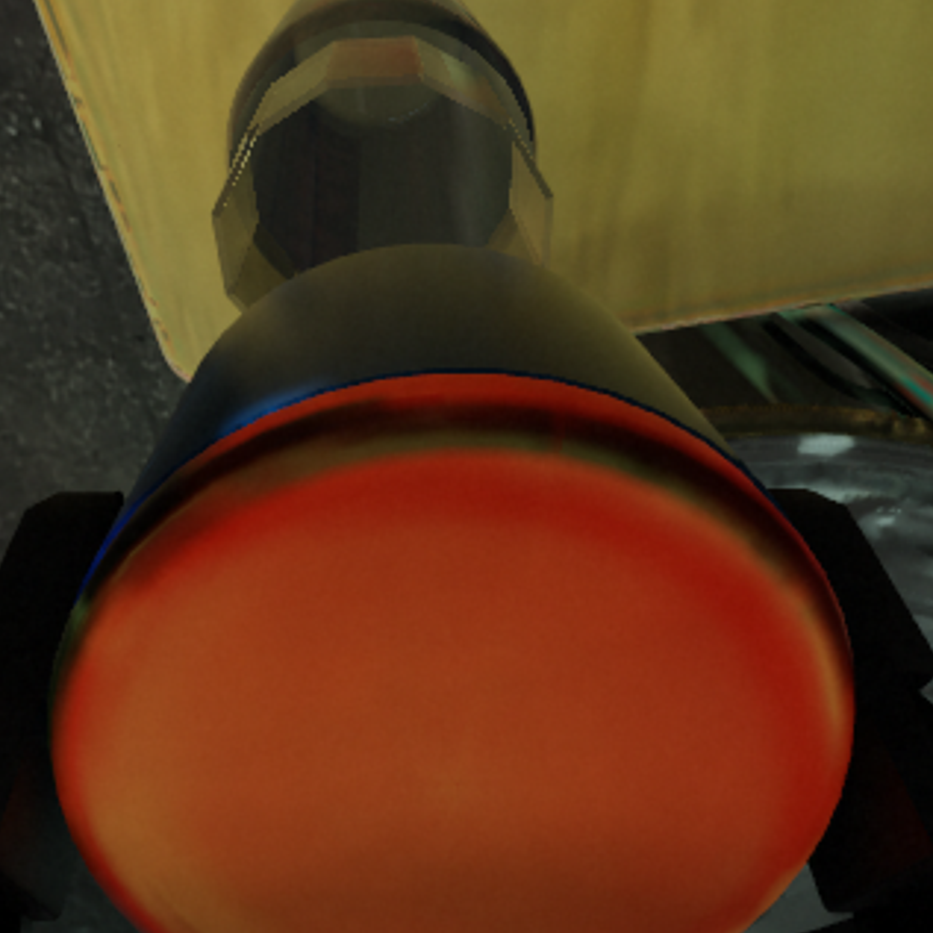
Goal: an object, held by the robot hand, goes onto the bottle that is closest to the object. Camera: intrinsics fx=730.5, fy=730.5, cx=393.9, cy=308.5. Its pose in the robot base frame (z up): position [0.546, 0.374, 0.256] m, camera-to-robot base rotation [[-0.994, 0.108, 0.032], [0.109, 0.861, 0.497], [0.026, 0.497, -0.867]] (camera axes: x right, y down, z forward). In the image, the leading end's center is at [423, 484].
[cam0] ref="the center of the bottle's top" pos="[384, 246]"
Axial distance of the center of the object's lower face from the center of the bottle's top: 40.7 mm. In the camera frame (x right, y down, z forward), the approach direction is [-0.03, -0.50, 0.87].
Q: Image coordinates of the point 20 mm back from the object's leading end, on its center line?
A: [435, 590]
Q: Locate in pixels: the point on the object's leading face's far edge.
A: [435, 683]
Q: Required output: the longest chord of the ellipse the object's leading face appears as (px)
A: 500
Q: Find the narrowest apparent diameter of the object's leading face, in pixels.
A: 440
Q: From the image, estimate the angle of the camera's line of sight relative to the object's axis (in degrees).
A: 31
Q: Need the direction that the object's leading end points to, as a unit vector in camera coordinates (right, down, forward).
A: [-0.02, -0.30, 0.95]
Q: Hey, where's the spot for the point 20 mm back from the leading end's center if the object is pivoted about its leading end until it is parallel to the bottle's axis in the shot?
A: [435, 622]
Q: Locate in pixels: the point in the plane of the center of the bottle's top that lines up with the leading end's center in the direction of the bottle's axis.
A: [409, 320]
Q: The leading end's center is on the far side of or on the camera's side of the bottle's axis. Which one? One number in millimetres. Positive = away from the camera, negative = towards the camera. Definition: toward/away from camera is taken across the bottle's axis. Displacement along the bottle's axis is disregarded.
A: 14.4
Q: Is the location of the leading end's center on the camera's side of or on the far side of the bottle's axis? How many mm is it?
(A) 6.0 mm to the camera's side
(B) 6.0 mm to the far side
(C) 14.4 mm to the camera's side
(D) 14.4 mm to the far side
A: D
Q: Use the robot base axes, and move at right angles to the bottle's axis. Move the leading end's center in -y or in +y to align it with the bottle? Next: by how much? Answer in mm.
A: 14.6 mm -y
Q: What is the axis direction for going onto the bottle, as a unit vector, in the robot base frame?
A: [0.00, 0.00, -1.00]
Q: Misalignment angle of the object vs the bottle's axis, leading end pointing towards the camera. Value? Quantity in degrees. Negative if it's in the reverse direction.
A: -12
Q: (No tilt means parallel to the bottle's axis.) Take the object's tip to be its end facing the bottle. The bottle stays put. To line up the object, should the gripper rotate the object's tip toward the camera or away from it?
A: Rotate the tip 12° toward the camera.
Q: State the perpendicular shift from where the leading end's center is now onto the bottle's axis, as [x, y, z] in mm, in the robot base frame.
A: [2.7, -14.6, 0.0]
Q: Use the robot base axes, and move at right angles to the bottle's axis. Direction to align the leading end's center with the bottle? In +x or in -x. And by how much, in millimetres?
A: 2.7 mm +x
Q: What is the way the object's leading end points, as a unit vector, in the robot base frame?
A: [0.02, 0.21, -0.98]
